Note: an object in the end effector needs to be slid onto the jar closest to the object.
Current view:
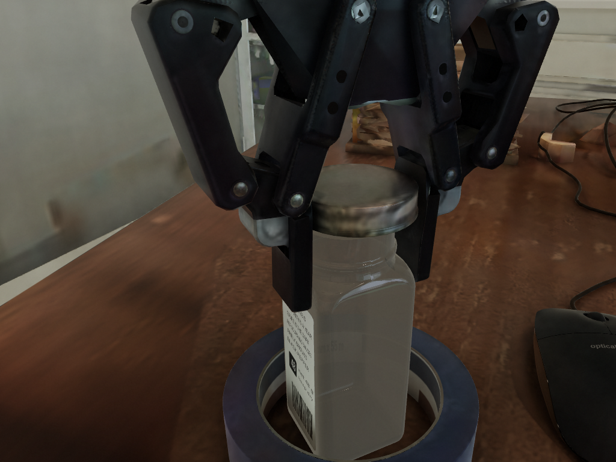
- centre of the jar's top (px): x=346, y=216
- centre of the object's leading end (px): x=354, y=210
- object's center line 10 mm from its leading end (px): x=355, y=184
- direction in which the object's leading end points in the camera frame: [0.01, 0.90, 0.44]
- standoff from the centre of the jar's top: 0.50 cm
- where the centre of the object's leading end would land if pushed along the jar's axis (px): x=354, y=222
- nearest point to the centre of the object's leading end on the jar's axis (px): x=346, y=204
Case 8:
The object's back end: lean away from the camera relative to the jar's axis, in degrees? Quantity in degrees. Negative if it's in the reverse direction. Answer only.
0
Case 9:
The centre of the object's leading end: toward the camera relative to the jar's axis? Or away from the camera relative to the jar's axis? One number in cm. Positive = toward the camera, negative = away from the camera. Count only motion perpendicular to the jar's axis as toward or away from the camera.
0.52
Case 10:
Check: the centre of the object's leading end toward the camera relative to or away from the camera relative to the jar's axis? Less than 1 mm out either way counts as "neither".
toward
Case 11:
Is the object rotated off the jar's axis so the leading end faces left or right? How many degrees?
0 deg
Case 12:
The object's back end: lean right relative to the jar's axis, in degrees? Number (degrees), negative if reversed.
0
